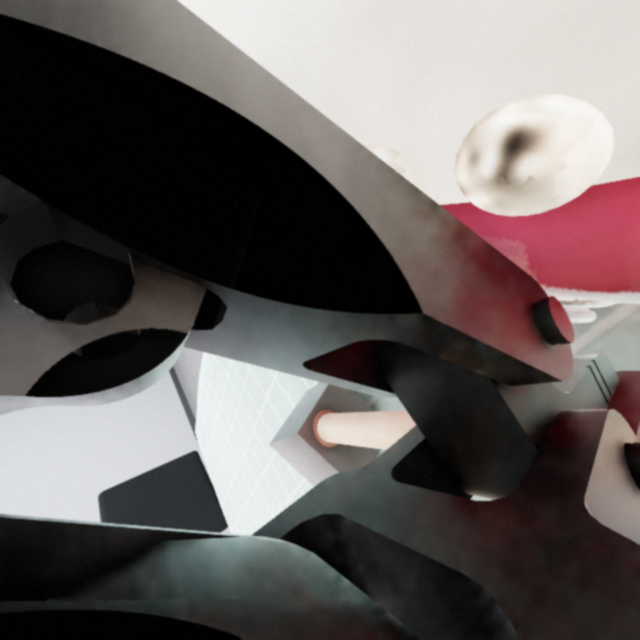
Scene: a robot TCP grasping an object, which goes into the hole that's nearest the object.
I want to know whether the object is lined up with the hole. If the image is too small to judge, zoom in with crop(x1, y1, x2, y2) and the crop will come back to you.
crop(290, 360, 390, 460)
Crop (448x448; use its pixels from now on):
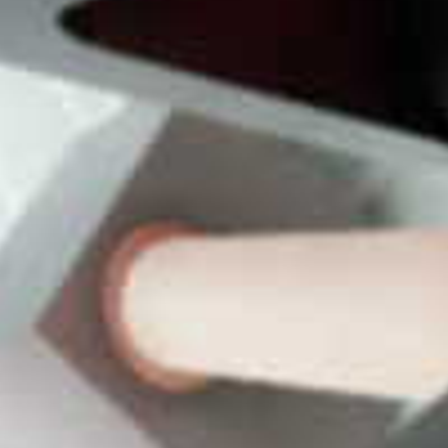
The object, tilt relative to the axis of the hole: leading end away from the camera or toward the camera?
away
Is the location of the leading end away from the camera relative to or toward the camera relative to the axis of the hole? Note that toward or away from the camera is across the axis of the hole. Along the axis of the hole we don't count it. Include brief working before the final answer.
Leading end at (162, 302), hole at (171, 303)
Gap along the axis ≈ 2.0 mm
Pushed straight in, it lands at (154, 305)
Its miss has a component of 16.6 px toward the camera
Scale that way ≈ 6.17 px/mm
Offset = 16.6 / 6.17 = 2.7 mm
=> toward
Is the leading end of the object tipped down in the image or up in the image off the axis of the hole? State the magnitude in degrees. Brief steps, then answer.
Leading end at (162, 302)
30 mm back along its center line: (305, 308)
If it were straight, that would be at (303, 250)
The difference has a component of 54.4 px down in the image
At about 9.6 px/mm, that's 54.4 / 9.6 = 5.7 mm
Its rear end leans asin(5.7 / 30) = 11° that way, so its leading end points up in the image
=> up, 11 degrees
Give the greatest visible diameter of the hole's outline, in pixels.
135 px
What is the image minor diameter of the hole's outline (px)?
102 px
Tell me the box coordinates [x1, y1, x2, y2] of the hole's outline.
[118, 239, 223, 371]
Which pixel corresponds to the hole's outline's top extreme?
(151, 241)
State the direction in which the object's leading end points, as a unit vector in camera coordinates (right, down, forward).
[-0.51, 0.31, 0.80]
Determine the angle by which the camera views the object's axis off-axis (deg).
32 degrees
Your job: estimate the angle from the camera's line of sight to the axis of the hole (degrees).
35 degrees
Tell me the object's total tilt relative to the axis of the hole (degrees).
12 degrees
